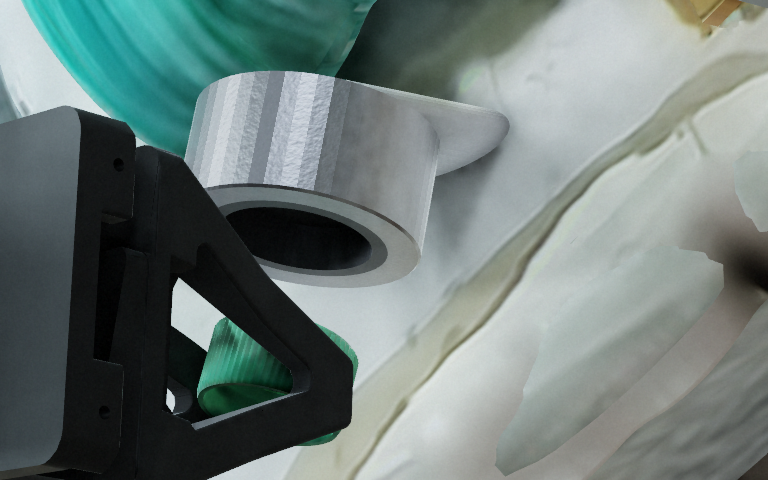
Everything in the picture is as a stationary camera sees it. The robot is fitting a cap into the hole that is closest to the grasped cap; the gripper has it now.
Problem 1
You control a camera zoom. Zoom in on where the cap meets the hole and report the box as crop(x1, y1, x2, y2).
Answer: crop(160, 120, 510, 470)
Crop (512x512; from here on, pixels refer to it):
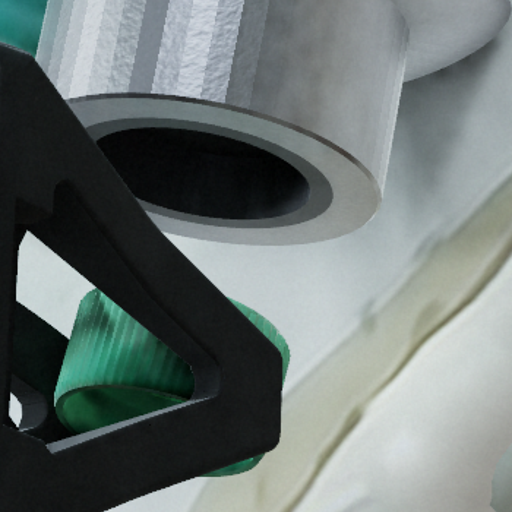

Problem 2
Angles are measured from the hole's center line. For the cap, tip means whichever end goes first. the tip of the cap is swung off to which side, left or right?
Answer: right

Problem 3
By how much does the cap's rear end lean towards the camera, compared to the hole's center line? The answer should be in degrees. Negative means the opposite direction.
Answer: +3

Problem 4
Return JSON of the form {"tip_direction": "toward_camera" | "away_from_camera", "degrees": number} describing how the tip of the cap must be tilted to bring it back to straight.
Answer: {"tip_direction": "toward_camera", "degrees": 3}

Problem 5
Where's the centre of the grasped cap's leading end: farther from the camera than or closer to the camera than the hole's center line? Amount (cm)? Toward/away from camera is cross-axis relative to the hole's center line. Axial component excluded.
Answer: farther, 0.18 cm

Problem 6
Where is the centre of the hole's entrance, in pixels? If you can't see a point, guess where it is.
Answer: [199, 174]

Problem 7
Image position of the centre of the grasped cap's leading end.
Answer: [186, 325]

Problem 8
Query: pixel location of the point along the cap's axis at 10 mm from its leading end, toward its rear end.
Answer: [169, 387]

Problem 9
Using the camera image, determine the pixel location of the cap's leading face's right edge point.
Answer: [291, 352]

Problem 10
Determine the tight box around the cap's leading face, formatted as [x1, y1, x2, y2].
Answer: [80, 275, 291, 374]

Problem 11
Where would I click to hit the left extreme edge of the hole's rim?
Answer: [88, 153]

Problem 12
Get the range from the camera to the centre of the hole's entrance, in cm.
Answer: 60.2 cm

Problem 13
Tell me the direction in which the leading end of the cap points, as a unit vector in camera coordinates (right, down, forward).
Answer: [0.22, -0.88, 0.43]

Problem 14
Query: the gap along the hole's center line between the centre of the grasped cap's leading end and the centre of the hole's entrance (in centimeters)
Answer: 2.29 cm

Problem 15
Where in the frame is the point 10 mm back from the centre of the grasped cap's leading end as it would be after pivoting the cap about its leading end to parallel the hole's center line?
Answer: [173, 390]

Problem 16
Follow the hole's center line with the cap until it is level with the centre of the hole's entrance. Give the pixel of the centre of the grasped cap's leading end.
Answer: [213, 181]
